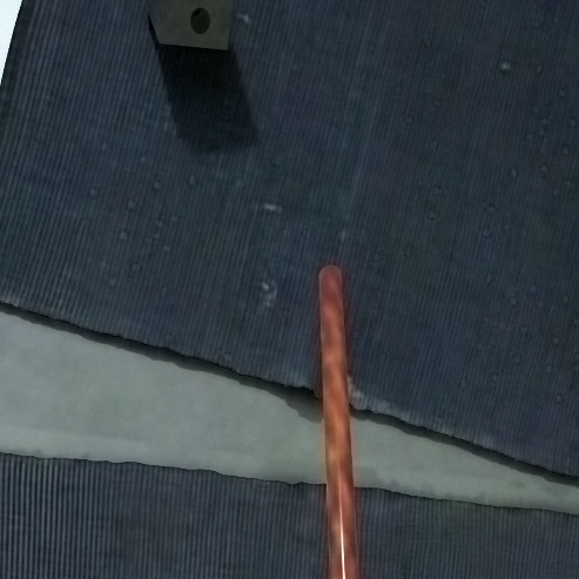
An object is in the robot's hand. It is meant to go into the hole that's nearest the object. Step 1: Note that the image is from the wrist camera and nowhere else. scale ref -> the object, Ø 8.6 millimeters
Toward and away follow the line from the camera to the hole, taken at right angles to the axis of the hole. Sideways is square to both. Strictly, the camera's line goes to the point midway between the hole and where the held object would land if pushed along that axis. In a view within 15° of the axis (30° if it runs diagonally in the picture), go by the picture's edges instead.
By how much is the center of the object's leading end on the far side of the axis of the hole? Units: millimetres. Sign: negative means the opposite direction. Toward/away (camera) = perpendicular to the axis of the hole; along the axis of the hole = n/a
-0.6
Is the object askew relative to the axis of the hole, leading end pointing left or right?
Right
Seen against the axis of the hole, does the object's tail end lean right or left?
Left
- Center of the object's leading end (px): (330, 274)
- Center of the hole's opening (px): (200, 21)
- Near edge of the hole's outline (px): (195, 9)
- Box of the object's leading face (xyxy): [318, 264, 341, 284]
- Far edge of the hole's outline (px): (205, 32)
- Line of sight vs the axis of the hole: 22.1 degrees
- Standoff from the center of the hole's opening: 228.3 mm
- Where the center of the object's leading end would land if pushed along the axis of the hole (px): (210, 11)
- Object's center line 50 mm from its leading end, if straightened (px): (370, 364)
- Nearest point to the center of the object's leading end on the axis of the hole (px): (313, 285)
